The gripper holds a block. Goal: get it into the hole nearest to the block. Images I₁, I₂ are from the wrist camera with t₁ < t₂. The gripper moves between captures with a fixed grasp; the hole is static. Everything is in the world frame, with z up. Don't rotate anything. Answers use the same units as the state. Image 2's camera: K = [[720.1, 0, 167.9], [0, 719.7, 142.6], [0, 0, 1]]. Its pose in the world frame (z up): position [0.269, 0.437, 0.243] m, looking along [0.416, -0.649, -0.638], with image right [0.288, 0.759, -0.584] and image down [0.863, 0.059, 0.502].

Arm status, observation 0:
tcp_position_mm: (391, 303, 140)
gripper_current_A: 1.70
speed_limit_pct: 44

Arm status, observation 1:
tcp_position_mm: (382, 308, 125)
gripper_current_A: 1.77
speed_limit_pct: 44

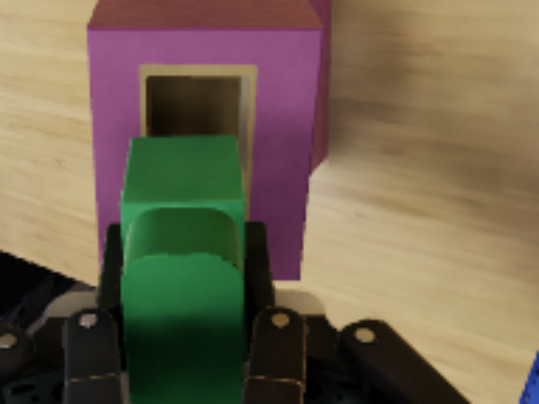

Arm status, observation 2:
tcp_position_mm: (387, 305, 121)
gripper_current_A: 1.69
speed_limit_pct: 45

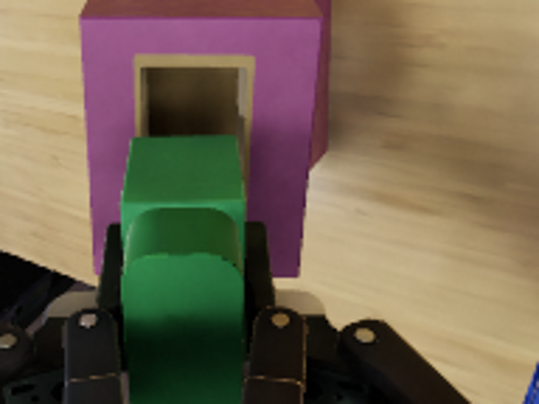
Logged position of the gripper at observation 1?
(382, 308, 125)
